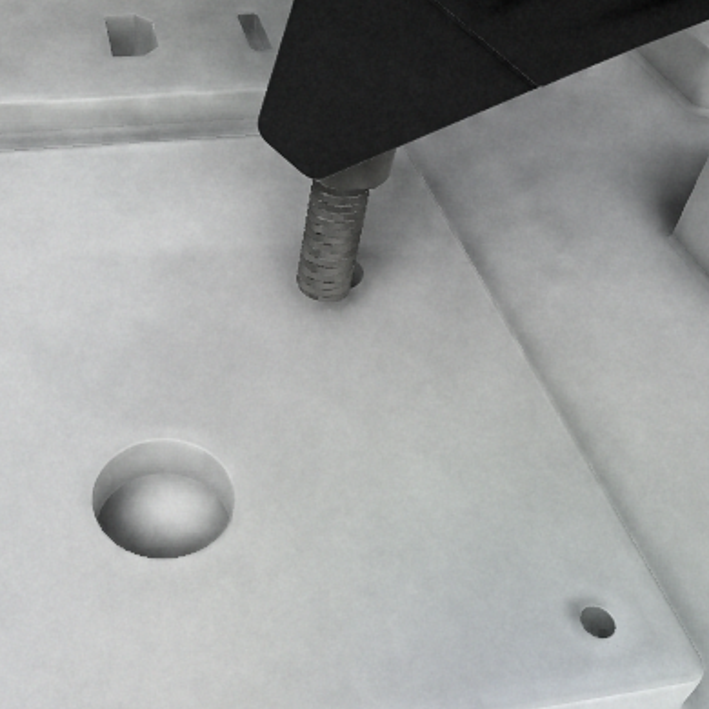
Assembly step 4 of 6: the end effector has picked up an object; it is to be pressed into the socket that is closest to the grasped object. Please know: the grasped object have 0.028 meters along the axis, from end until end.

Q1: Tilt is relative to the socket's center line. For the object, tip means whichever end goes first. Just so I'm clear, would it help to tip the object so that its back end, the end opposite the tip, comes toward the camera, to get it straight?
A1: Yes

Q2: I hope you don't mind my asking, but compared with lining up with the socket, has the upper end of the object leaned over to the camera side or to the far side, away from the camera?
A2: Far side

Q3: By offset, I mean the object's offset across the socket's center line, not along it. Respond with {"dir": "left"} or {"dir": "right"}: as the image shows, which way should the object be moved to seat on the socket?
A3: {"dir": "right"}

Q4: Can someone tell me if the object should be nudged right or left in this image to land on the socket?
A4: It should be nudged right.

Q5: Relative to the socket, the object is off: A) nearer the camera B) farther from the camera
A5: A
